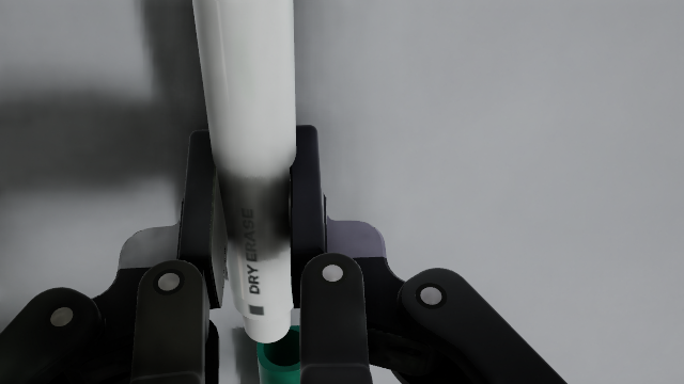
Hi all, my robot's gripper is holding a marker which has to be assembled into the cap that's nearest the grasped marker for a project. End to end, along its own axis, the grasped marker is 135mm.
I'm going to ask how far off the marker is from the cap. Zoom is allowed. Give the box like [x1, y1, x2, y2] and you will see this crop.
[160, 124, 420, 384]
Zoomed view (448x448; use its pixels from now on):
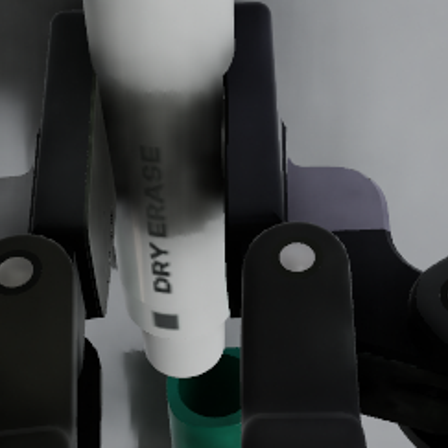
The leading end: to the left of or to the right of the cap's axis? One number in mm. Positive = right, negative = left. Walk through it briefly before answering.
Leading end at [184, 347], cap at [216, 384]
Gap along the axis ≈ 23.4 mm
Pushed straight in, it lands at [190, 425]
Its miss has a component of 27.8 px left
Scale that way ≈ 5.51 px/mm
Offset = 27.8 / 5.51 = 5.0 mm
Answer: -5.0
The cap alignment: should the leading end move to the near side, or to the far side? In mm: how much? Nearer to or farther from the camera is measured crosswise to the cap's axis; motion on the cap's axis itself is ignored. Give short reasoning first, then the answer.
Leading end at [184, 347], cap at [216, 384]
Gap along the axis ≈ 23.4 mm
Pushed straight in, it lands at [190, 425]
Its miss has a component of 37.9 px to the near side
Scale that way ≈ 4.67 px/mm
Offset = 37.9 / 4.67 = 8.1 mm
Answer: Far side, 8.1 mm
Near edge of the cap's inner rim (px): [218, 417]
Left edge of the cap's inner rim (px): [177, 388]
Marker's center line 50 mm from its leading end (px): [168, 129]
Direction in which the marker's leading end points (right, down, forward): [-0.03, 0.73, 0.68]
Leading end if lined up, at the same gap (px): [212, 306]
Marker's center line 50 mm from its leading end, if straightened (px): [168, 130]
